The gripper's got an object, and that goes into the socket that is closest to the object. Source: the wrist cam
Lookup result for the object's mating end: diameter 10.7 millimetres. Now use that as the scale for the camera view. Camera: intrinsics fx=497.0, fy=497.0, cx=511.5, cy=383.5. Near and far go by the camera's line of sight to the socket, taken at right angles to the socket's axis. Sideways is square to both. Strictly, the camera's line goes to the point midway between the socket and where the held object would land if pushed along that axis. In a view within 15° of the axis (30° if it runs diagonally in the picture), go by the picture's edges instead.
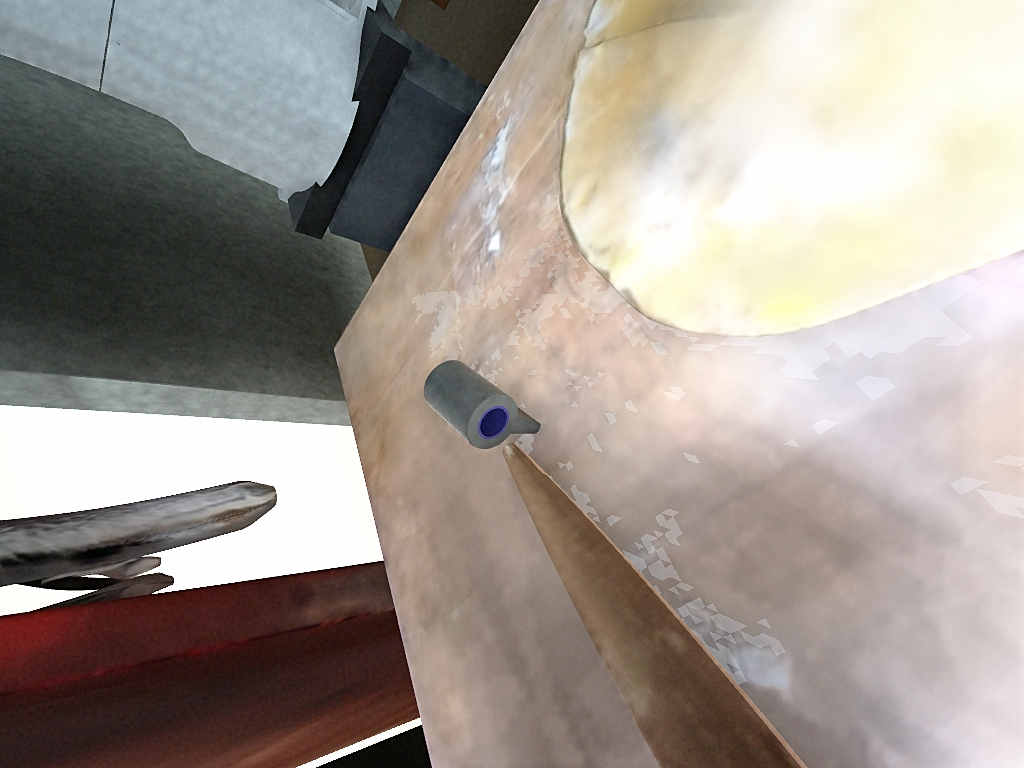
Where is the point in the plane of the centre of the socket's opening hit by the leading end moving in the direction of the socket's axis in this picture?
(490, 432)
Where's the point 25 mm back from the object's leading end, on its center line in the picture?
(541, 494)
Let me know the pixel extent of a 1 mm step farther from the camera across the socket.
1.8
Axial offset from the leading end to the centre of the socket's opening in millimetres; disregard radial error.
12.1 mm
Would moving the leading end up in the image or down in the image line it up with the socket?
up
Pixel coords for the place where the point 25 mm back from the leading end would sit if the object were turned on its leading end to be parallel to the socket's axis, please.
(551, 483)
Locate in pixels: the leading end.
(508, 447)
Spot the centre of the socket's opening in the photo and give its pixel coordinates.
(493, 422)
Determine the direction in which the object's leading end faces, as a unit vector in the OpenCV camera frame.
[-0.45, -0.55, 0.70]
